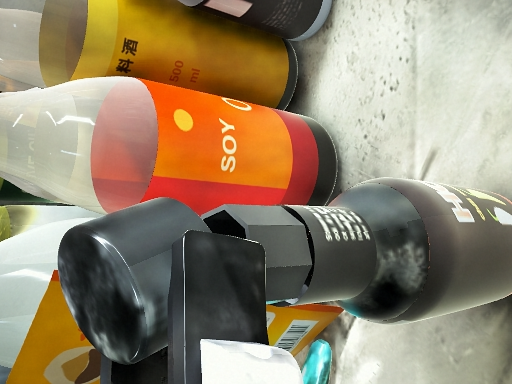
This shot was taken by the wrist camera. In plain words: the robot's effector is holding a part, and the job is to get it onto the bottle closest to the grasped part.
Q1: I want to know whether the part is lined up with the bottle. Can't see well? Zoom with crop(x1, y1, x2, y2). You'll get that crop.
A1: crop(50, 114, 320, 384)
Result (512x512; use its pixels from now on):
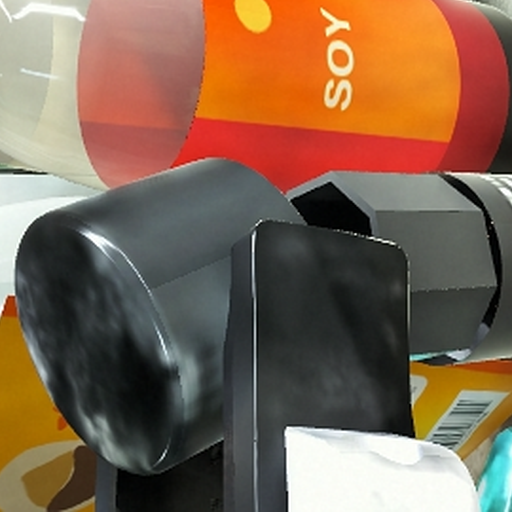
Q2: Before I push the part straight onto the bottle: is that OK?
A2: No. Tilt the part's rear end 18° toward the top of the picture and 4° further from the camera, pivoting on its leading end. Then push it straight on.
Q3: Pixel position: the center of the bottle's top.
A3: (322, 272)
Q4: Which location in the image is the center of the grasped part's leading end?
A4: (247, 276)
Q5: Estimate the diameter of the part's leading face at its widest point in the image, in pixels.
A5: 254 px
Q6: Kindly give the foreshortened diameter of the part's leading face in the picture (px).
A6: 147 px
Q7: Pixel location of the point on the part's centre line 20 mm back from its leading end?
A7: (119, 335)
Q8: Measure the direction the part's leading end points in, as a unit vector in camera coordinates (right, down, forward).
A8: [0.66, -0.26, 0.71]
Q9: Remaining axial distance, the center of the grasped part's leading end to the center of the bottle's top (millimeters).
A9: 12.2 mm
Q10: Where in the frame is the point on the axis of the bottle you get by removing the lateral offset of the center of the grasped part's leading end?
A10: (248, 275)
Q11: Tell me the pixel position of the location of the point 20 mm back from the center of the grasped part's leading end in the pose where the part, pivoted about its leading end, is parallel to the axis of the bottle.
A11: (106, 283)
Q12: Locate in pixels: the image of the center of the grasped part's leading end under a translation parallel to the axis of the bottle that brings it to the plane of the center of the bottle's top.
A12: (320, 273)
